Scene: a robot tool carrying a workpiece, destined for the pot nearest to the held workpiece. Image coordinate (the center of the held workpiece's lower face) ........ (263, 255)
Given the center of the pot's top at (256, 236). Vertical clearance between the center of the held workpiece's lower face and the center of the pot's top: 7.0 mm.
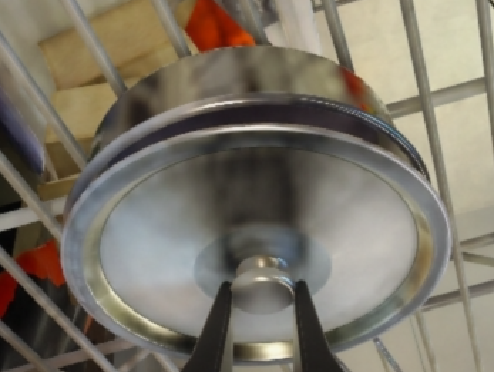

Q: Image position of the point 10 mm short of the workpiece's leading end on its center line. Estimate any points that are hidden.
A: (263, 287)
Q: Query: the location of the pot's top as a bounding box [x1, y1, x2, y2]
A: [61, 97, 434, 337]
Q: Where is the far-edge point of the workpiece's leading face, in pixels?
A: (273, 342)
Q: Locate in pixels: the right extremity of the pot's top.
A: (434, 211)
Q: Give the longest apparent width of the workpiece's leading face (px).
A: 331 px
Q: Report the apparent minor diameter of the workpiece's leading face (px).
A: 204 px
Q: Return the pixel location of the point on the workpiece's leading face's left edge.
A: (96, 268)
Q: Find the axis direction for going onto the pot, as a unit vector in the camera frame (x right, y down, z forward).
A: [-0.19, -0.67, 0.72]
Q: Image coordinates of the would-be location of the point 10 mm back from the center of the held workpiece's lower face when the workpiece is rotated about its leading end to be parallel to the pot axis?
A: (266, 287)
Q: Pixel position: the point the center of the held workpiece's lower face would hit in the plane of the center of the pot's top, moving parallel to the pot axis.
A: (260, 234)
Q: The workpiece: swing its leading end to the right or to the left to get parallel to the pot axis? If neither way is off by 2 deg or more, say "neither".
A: Left
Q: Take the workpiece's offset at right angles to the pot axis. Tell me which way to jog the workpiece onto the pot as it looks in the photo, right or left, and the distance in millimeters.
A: Left, 1 millimeter
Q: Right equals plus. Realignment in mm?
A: -1 mm
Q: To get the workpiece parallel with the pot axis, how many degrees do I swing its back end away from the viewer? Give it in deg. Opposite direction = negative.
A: 0.5
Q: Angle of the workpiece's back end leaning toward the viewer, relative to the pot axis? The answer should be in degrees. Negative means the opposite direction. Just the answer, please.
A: 0.5
